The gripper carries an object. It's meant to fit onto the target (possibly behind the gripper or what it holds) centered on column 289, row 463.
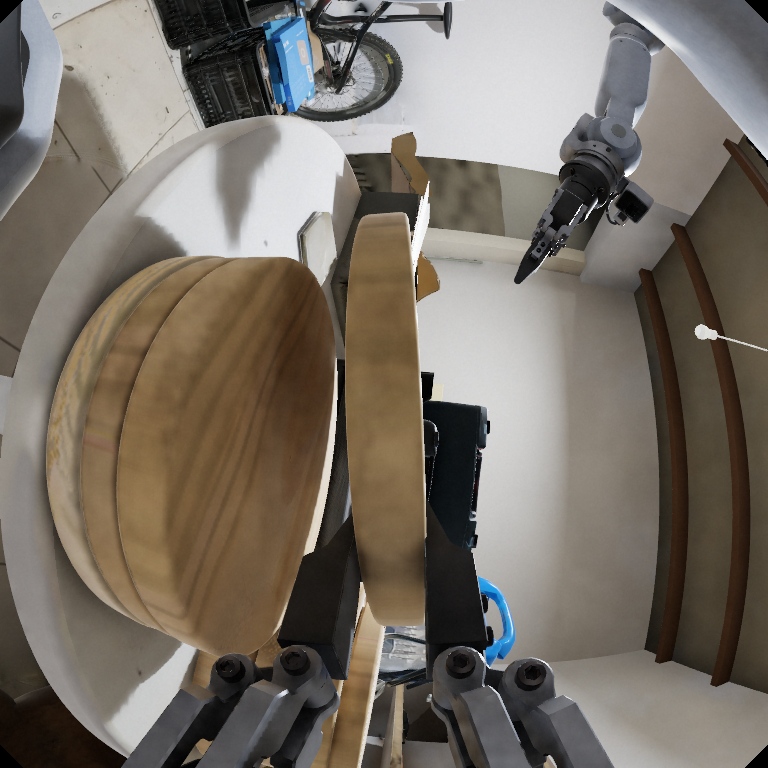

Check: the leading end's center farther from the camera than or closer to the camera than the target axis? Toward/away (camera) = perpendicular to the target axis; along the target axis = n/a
farther
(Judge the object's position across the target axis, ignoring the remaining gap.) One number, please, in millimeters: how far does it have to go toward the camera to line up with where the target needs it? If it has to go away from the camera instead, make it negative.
+8.9 mm
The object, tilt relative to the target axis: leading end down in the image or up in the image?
down
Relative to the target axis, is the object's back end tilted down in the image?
no
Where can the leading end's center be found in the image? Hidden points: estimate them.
(381, 420)
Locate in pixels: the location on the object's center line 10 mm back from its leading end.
(400, 419)
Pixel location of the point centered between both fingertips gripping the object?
(394, 501)
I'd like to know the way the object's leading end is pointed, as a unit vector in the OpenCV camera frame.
[-1.00, 0.05, 0.08]
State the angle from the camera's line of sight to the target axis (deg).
71
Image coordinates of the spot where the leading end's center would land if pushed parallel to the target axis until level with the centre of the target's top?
(302, 410)
